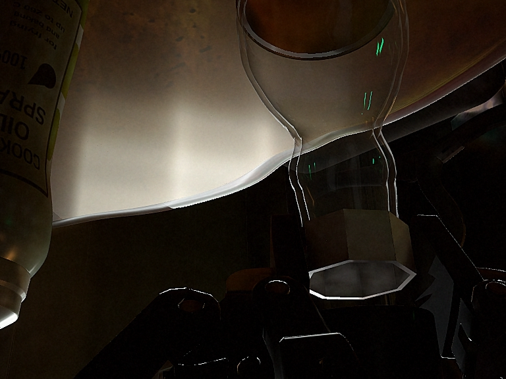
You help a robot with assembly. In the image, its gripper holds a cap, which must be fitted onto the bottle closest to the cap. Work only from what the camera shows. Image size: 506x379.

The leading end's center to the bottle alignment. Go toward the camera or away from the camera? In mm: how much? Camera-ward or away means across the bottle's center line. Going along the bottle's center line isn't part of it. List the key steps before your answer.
Leading end at [362, 317], bottle at [357, 281]
Gap along the axis ≈ 9.4 mm
Pushed straight on, it lands at [358, 281]
Its miss has a component of 1.0 px away from the camera
Scale that way ≈ 1.33 px/mm
Offset = 1.0 / 1.33 = 0.8 mm
So: 0.8 mm toward

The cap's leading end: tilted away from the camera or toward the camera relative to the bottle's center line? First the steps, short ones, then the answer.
If it were straight, the cap would be seen about 73° from end-on
It's seen about 81° from end-on
Its tail end leans 81 - 73 = 8° away from the camera, so its leading end points toward the camera
So: Toward

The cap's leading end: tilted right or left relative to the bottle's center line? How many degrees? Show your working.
Leading end at [362, 317]
10 mm back along its center line: [366, 357]
If it were straight, that would be at [367, 356]
The difference has a component of 1.3 px left
At about 4.12 px/mm, that's 1.3 / 4.12 = 0.3 mm
Its tail end leans asin(0.3 / 10) = 2° that way, so its leading end points right
So: 2 degrees right
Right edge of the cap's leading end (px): [434, 313]
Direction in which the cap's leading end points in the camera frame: [-0.02, -0.93, 0.37]
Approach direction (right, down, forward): [-0.03, -0.87, 0.49]
